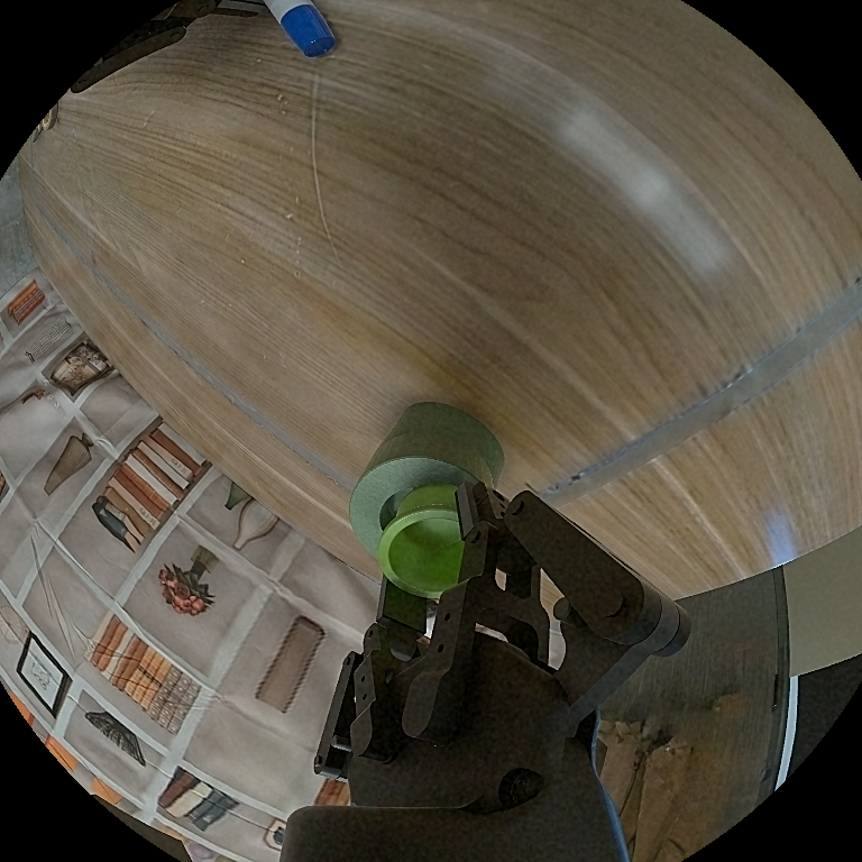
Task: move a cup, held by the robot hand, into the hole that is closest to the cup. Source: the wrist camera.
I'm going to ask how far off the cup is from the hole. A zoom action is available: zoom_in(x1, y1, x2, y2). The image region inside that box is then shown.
zoom_in(350, 350, 580, 580)
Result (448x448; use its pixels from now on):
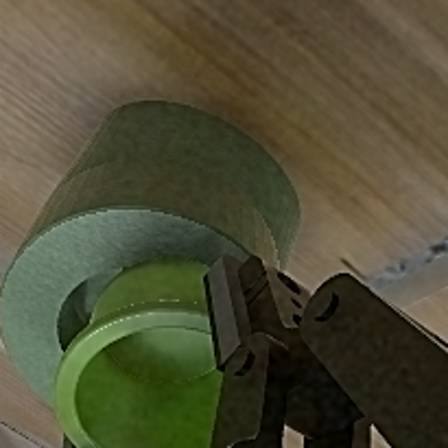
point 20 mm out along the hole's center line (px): [129, 384]
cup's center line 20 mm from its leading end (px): [168, 366]
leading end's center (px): [168, 322]

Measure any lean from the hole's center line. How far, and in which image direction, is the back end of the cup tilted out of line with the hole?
4° to the right

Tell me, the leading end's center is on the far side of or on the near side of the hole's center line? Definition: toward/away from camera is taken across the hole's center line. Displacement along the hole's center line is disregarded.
near side

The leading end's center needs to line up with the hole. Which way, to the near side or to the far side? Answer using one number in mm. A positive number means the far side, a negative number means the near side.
+11
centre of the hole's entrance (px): [138, 338]
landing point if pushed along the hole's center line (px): [170, 312]

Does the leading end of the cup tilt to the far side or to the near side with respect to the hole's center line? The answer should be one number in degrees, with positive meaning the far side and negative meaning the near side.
+4
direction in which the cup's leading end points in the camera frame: [0.01, -0.32, 0.95]

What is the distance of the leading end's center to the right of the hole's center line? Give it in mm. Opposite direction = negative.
+7

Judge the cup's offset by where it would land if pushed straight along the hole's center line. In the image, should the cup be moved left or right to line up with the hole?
Left
